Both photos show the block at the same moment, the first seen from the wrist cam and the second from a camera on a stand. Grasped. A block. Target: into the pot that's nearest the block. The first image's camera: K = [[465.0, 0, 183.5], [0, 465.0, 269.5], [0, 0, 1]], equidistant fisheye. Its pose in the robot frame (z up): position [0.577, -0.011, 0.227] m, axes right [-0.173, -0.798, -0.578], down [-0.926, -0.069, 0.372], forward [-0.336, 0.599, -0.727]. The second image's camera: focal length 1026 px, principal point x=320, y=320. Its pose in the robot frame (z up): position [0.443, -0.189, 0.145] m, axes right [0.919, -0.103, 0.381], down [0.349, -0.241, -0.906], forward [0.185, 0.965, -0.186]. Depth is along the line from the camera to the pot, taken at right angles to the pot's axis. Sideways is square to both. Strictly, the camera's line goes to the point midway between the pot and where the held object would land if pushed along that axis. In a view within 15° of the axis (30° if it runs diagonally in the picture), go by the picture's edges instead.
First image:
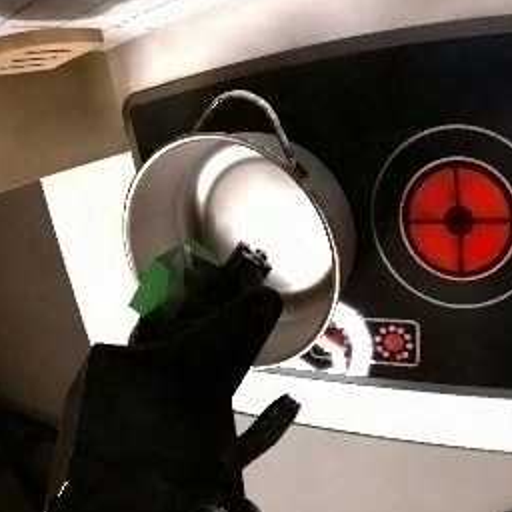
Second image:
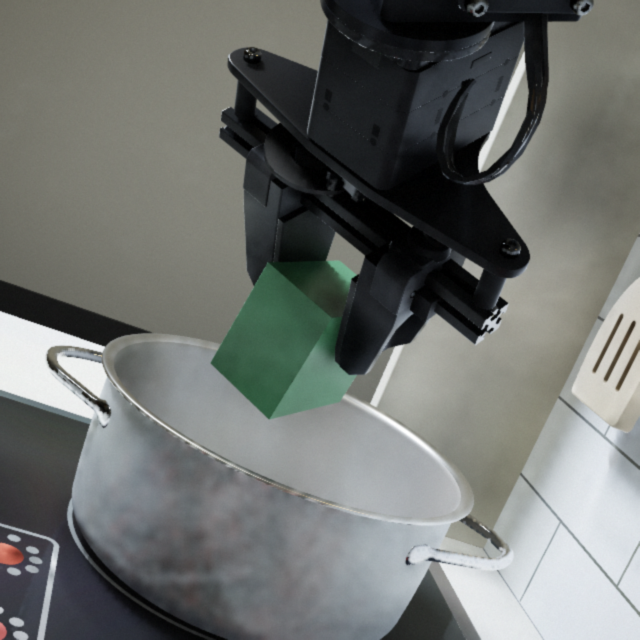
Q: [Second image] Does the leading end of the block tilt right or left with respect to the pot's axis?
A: left

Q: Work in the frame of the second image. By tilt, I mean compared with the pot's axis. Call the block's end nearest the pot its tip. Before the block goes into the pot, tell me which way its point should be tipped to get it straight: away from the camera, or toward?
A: Toward

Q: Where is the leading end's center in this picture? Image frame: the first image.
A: x=210, y=283

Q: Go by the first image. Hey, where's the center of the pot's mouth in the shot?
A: x=217, y=260

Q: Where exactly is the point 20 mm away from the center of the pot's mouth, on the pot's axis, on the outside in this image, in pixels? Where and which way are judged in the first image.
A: x=193, y=276

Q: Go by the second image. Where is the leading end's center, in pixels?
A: x=277, y=383

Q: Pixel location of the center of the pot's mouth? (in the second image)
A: x=292, y=417

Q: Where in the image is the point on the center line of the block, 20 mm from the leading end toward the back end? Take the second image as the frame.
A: x=308, y=331

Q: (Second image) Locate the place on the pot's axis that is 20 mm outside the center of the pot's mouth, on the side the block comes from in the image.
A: x=317, y=359

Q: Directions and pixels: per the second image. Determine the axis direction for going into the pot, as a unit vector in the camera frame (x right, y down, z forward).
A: [-0.38, 0.91, 0.19]

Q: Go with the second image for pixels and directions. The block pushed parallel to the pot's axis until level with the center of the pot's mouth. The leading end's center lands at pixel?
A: x=266, y=408

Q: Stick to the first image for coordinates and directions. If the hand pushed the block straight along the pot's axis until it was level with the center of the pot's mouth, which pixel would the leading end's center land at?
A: x=219, y=276

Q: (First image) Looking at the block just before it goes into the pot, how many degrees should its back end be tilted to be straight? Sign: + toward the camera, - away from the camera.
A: -14°

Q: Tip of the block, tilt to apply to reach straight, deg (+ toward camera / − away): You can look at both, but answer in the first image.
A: 14°
